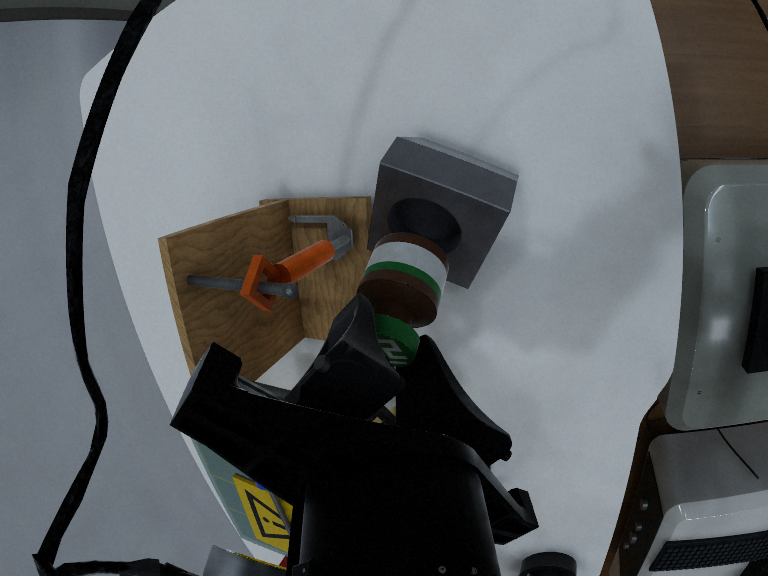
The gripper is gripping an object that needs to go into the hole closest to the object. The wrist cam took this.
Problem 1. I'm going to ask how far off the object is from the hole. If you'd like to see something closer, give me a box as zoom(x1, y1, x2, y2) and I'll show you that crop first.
zoom(240, 130, 490, 380)
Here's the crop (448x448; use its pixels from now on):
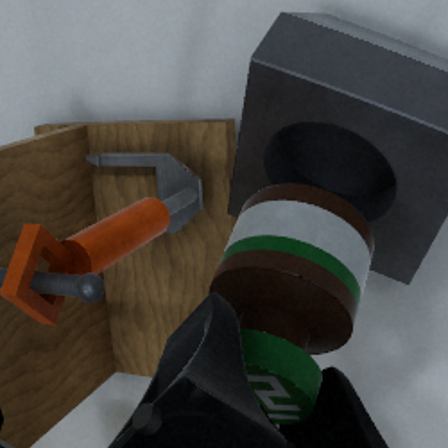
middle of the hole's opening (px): (328, 176)
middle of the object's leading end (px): (308, 229)
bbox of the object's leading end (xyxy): [243, 181, 374, 272]
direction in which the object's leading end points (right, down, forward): [0.29, -0.79, 0.55]
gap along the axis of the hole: 20 mm
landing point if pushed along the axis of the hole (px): (327, 185)
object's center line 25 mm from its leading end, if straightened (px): (279, 293)

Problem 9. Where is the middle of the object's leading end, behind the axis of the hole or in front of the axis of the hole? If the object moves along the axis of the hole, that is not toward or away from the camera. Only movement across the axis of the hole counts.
behind
